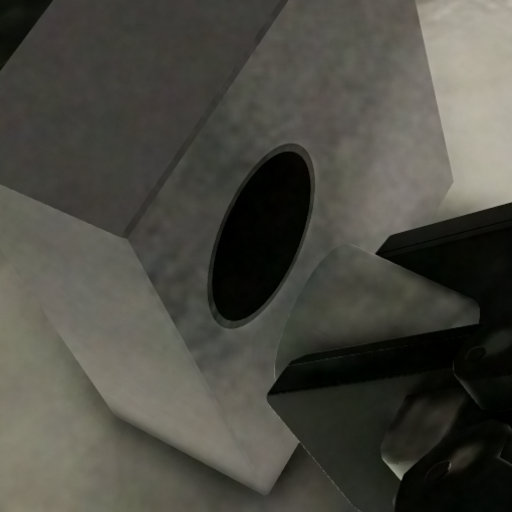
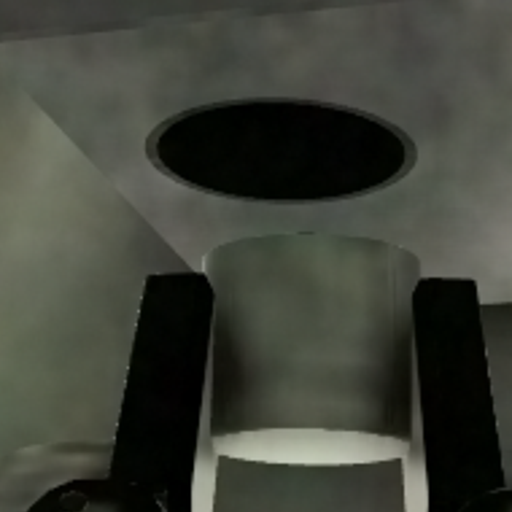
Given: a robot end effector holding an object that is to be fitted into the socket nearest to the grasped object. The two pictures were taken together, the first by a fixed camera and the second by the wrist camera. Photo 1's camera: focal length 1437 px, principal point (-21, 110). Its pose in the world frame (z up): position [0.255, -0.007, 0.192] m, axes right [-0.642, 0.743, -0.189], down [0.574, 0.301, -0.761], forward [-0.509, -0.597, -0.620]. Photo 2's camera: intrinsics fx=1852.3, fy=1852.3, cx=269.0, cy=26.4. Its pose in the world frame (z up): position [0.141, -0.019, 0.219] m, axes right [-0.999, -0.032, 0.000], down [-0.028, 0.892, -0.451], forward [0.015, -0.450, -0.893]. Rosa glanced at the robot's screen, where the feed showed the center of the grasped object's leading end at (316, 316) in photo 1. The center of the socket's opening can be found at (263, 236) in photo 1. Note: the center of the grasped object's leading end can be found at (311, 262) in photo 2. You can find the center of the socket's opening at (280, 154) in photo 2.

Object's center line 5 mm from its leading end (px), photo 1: (348, 332)
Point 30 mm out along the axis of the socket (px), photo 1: (475, 324)
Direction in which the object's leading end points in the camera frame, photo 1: [-0.76, -0.35, 0.54]
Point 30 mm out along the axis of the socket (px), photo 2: (271, 461)
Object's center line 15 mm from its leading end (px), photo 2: (309, 407)
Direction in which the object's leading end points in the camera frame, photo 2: [0.02, -0.92, 0.38]
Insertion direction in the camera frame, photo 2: [0.03, -0.89, 0.45]
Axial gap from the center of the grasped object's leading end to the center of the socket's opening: 5.2 mm
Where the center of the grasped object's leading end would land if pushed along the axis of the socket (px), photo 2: (312, 215)
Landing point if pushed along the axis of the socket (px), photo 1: (284, 302)
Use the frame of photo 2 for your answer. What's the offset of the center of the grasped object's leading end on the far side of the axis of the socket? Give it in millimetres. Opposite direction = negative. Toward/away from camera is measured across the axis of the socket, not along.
16.3
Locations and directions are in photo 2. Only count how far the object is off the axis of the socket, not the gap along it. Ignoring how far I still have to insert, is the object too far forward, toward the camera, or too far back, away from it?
It's too far back.
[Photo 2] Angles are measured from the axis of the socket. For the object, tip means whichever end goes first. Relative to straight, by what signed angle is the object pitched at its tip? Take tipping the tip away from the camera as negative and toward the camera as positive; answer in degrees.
+4.5°
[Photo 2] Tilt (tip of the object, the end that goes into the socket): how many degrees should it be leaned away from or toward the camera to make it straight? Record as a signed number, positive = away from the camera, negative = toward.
4.5°
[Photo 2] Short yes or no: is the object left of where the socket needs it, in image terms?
No
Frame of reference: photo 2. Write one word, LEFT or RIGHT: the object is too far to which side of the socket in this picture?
RIGHT
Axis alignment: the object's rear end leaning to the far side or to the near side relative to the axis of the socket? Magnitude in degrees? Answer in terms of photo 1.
Far side, 3.9°
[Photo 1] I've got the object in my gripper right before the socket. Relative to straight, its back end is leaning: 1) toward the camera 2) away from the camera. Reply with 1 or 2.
2
